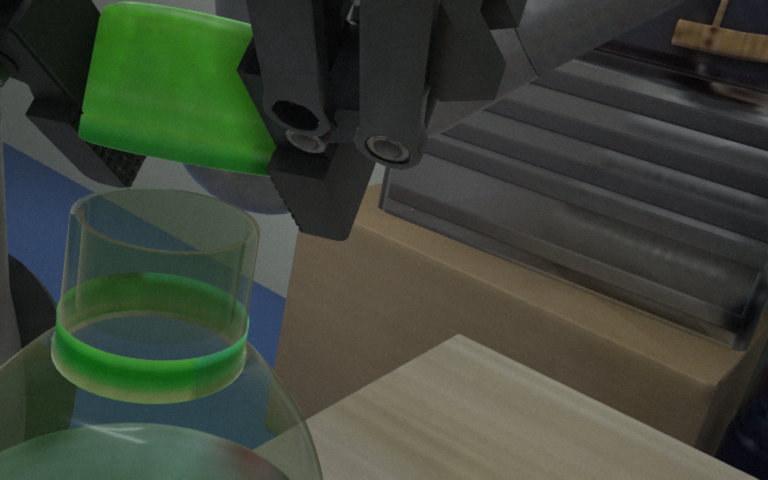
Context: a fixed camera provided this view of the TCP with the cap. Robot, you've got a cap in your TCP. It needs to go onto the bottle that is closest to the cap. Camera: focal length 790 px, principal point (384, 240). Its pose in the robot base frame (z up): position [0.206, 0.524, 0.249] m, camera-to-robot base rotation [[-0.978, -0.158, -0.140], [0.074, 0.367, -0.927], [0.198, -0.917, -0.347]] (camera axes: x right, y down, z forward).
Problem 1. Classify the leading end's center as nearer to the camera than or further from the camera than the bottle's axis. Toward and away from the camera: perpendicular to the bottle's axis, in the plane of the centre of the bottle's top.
Further
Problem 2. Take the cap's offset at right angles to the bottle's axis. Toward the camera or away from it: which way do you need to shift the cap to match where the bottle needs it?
Toward
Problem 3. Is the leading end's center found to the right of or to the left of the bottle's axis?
Right
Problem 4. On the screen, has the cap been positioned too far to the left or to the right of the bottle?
It has been positioned too far to the right.
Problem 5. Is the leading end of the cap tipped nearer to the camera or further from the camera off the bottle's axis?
Nearer
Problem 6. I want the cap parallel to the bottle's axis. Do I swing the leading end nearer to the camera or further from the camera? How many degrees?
13° further
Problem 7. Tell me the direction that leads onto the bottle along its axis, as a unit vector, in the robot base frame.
[0.00, 0.00, -1.00]
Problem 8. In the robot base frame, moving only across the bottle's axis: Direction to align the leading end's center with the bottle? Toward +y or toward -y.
+y
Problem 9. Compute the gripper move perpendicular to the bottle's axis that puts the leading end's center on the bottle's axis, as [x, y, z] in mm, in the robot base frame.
[1.8, 4.7, 0.0]
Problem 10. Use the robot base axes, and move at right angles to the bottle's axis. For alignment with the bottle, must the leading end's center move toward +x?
Yes
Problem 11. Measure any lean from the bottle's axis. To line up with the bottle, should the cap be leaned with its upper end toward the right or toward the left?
Its upper end should be leaned toward the left.
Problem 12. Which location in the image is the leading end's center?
(193, 157)
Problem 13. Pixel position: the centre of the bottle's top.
(168, 218)
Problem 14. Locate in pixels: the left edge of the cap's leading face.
(78, 136)
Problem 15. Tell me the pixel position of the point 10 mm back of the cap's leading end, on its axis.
(205, 85)
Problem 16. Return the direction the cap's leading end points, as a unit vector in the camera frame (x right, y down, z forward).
[-0.19, 0.97, 0.11]
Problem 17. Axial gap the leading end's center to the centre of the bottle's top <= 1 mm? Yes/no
No
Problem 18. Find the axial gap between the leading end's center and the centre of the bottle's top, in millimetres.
7.6
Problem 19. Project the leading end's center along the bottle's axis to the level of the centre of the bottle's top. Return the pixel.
(187, 209)
